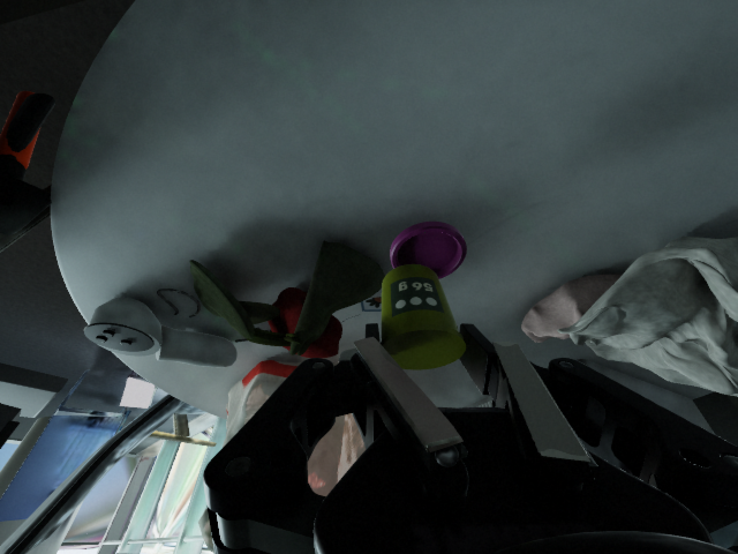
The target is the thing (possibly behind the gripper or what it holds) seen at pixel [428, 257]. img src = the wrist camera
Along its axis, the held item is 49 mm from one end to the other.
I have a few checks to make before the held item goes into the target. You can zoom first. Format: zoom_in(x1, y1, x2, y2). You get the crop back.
zoom_in(290, 210, 480, 400)
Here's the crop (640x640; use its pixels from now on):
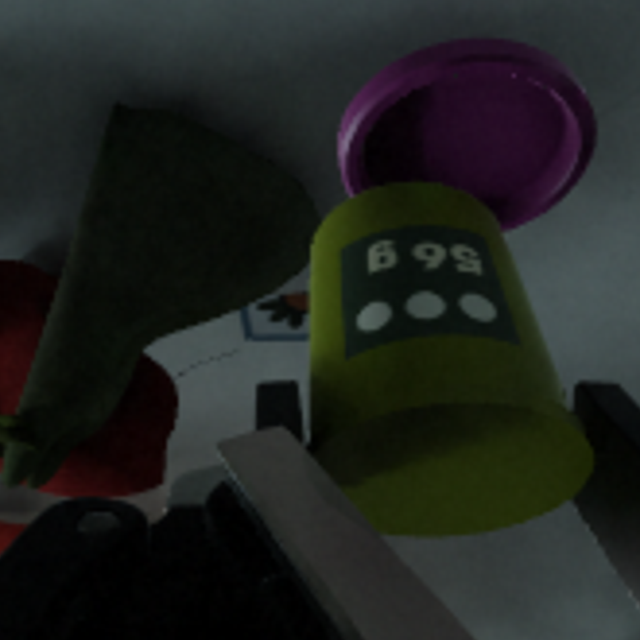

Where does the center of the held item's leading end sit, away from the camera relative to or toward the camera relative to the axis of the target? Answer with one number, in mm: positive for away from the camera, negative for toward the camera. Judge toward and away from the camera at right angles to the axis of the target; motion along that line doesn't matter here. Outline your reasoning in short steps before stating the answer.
Leading end at (405, 244), target at (467, 159)
Gap along the axis ≈ 13.1 mm
Pushed straight in, it lands at (398, 196)
Its miss has a component of 24.3 px away from the camera
Scale that way ≈ 3.47 px/mm
Offset = 24.3 / 3.47 = 7.0 mm
Answer: 7.0
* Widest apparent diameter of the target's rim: 219 px
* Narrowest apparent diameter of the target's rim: 152 px
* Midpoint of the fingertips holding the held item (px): (432, 425)
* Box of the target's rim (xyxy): [360, 74, 577, 231]
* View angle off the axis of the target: 45°
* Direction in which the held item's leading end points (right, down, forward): [0.00, -0.75, 0.66]
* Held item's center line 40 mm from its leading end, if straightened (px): (430, 424)
